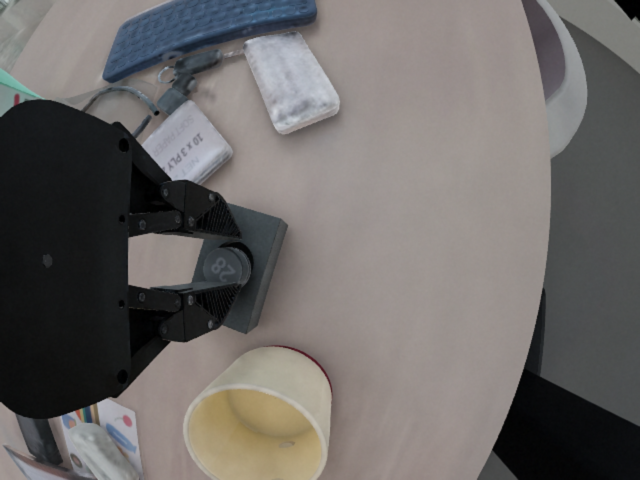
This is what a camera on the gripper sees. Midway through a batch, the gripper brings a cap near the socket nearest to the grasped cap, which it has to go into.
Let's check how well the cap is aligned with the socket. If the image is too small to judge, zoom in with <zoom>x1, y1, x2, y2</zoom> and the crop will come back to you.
<zoom>180, 220, 290, 330</zoom>
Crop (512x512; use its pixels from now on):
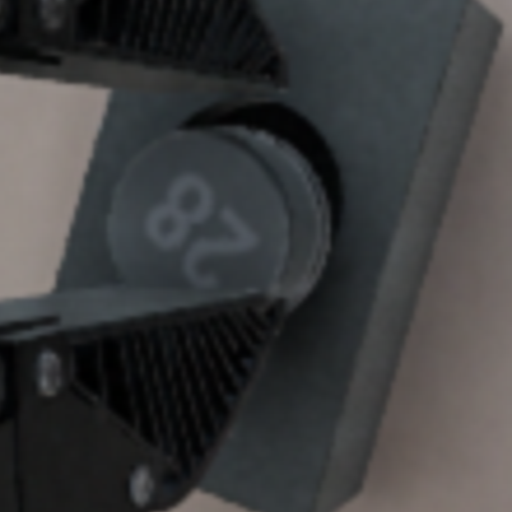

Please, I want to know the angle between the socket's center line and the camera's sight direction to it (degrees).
20

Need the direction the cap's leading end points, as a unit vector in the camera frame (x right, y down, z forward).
[0.06, 0.06, 1.00]

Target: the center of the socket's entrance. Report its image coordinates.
(245, 199)

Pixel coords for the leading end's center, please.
(238, 226)

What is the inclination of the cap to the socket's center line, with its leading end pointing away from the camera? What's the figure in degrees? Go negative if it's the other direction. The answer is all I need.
-1

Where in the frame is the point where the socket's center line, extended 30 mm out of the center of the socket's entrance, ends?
(172, 195)

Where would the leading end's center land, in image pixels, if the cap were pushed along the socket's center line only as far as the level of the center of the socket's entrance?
(246, 226)

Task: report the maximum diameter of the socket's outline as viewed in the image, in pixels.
205

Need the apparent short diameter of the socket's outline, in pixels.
189

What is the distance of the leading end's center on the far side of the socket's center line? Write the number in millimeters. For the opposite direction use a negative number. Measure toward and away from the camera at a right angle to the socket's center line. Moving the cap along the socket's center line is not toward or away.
-0.3

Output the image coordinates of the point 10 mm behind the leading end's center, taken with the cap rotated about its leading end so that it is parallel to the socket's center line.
(215, 227)
